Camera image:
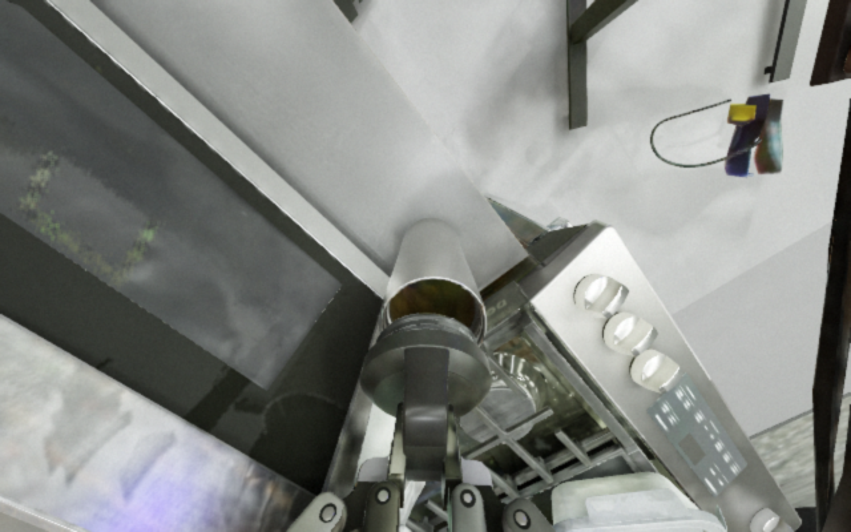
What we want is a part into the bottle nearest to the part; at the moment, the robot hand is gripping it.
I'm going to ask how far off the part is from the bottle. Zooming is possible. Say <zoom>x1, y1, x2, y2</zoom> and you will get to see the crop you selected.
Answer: <zoom>280, 230, 560, 510</zoom>
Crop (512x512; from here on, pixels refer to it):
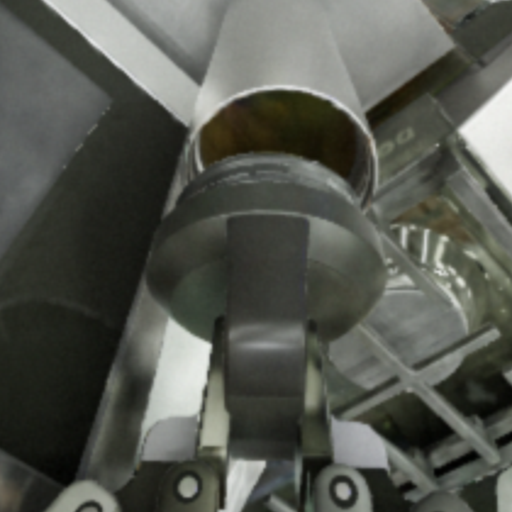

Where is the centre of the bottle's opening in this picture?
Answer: (279, 176)

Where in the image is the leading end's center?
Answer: (267, 209)

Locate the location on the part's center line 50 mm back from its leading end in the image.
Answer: (265, 358)

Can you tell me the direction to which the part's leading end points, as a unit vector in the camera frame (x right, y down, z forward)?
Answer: [0.01, -0.59, 0.80]

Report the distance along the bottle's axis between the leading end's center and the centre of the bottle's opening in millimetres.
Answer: 9.0 mm

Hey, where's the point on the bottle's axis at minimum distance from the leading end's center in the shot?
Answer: (280, 191)

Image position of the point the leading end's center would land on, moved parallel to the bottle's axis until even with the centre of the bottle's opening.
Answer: (267, 194)

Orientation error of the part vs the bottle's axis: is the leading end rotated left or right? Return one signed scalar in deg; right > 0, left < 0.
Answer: 1

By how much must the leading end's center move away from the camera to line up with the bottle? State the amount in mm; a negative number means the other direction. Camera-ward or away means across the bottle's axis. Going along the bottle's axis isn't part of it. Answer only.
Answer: -7.7

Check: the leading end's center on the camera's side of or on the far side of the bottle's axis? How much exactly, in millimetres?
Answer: far side, 7.7 mm

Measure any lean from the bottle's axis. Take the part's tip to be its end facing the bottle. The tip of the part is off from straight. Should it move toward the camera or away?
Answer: away

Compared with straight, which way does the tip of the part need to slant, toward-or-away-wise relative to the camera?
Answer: Away from the camera
